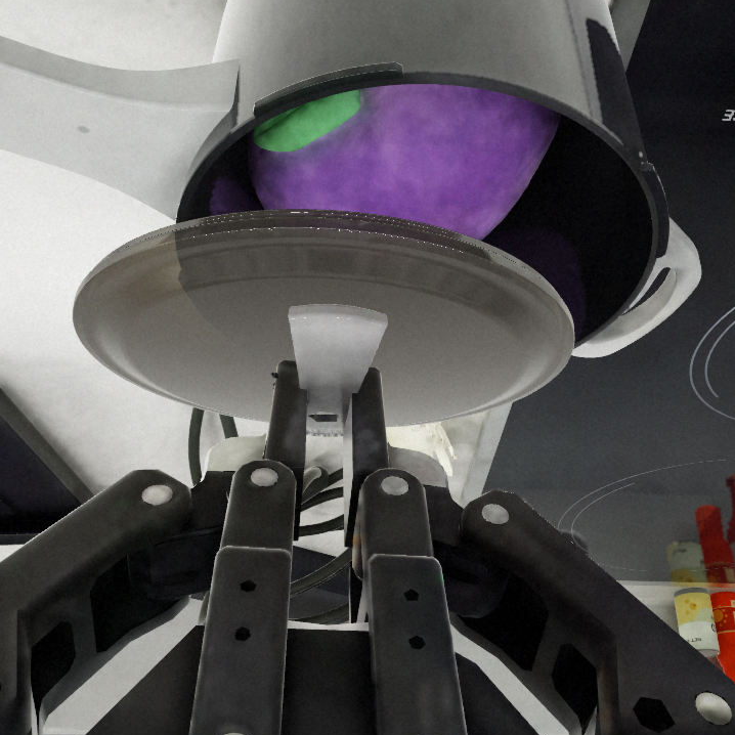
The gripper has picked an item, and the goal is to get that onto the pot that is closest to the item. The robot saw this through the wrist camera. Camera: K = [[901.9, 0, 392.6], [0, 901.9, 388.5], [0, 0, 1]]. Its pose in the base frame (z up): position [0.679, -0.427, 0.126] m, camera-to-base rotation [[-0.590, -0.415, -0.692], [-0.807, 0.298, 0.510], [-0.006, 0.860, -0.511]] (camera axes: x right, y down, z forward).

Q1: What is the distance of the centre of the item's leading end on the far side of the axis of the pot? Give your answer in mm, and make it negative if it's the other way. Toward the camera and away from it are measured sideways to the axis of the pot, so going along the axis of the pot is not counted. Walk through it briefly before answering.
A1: Leading end at (328, 334), pot at (416, 267)
Gap along the axis ≈ 16.6 mm
Pushed straight on, it lands at (331, 277)
Its miss has a component of 12.4 px away from the camera
Scale that way ≈ 2.57 px/mm
Offset = 12.4 / 2.57 = 4.8 mm
=> 4.8
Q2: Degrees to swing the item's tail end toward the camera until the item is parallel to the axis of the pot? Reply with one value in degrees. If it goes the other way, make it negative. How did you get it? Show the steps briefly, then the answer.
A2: If it were straight, the item would be seen about 56° from end-on
It's seen about 66° from end-on
Its tail end leans 66 - 56 = 10° away from the camera, so its leading end points toward the camera
=> 10
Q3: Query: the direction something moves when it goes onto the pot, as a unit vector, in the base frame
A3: [0.00, 0.00, -1.00]
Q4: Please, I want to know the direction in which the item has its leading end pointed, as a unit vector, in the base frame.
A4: [0.14, -0.12, -0.98]
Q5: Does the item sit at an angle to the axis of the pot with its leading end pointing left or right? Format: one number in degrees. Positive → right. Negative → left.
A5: 0
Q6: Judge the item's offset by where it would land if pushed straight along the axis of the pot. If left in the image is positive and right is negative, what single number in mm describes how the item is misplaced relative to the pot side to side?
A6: +20.6 mm
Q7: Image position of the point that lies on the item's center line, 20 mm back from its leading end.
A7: (324, 414)
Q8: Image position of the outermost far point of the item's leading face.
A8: (335, 411)
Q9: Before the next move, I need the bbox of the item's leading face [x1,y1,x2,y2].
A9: [82, 206, 567, 411]
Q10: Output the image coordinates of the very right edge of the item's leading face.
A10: (563, 341)
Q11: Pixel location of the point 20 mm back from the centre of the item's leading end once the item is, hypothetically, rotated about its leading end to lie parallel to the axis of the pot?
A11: (324, 408)
